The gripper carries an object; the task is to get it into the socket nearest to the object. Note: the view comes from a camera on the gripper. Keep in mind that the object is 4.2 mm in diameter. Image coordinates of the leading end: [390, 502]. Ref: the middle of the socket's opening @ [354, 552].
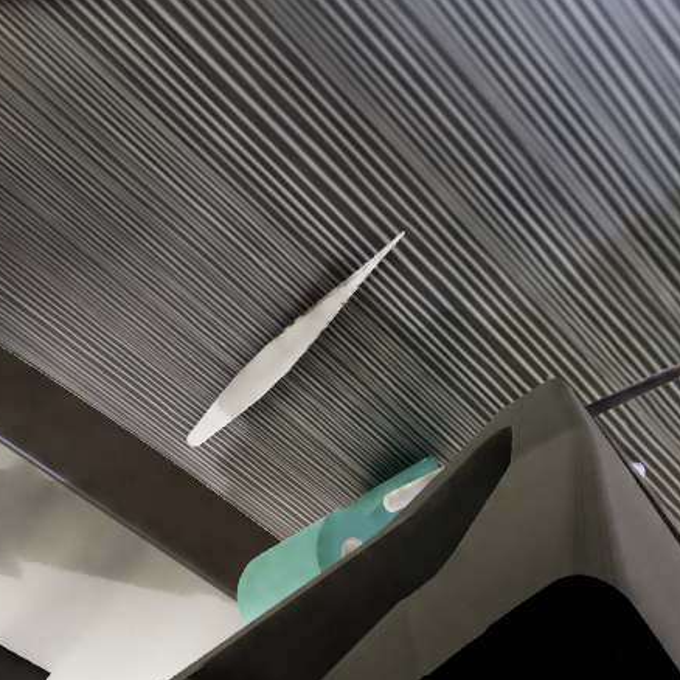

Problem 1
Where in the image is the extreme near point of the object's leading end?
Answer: [383, 506]
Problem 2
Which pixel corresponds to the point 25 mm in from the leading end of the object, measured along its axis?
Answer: [459, 471]
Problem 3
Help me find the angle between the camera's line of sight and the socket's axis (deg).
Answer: 40
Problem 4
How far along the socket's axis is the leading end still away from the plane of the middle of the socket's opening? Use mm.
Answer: 10.2 mm
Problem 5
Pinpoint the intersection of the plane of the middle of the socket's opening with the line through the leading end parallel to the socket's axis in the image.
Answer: [362, 517]
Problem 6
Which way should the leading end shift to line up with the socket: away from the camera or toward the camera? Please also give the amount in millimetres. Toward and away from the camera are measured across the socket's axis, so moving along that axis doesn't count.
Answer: 6.3 mm toward
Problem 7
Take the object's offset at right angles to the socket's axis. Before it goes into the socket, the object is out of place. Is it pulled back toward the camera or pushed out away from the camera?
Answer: Pushed out
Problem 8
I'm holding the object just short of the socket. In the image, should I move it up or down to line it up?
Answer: down
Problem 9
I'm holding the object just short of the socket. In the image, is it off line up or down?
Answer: up
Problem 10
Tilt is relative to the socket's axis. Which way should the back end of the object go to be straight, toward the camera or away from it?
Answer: Away from the camera, by 11°.
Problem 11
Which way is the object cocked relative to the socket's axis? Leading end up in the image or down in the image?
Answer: up
